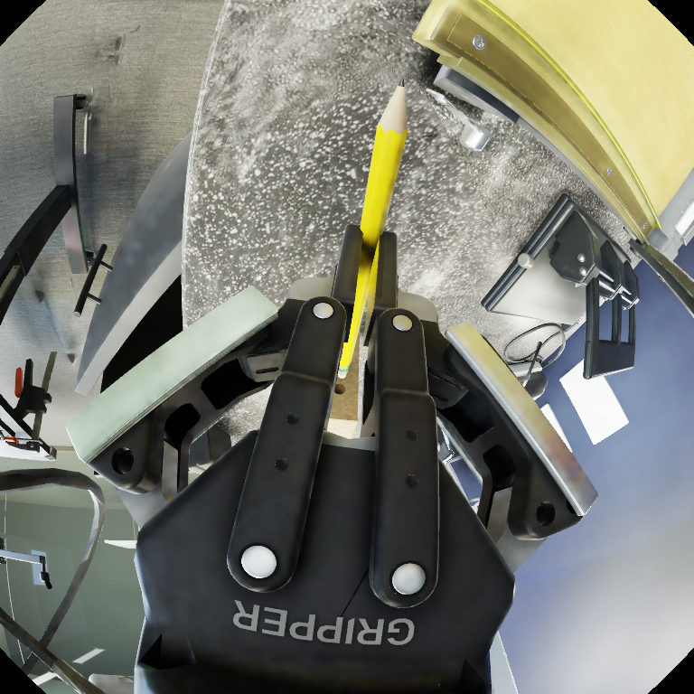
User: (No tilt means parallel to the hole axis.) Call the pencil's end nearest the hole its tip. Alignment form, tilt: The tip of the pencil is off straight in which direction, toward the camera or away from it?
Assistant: The tip is off straight by 11° away from the camera.
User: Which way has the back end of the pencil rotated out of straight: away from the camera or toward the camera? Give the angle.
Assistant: Toward the camera, 11°
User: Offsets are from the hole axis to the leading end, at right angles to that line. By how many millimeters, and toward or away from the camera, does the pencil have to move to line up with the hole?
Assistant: 3.1 mm toward the camera.
